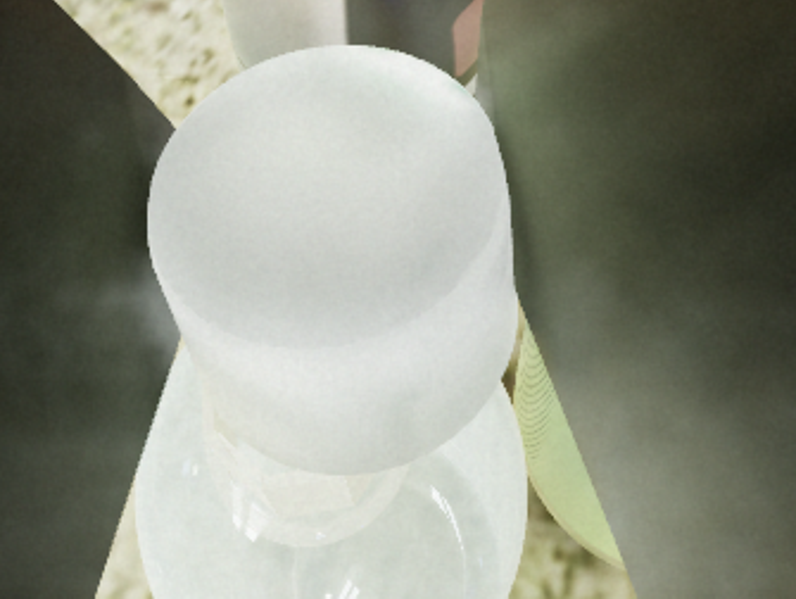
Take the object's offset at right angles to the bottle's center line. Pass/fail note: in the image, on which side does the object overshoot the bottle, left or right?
Right
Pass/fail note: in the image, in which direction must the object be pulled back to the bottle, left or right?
Left
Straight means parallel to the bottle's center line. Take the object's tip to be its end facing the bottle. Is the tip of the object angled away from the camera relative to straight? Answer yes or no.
no
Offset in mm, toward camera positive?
6 mm
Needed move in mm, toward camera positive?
-6 mm
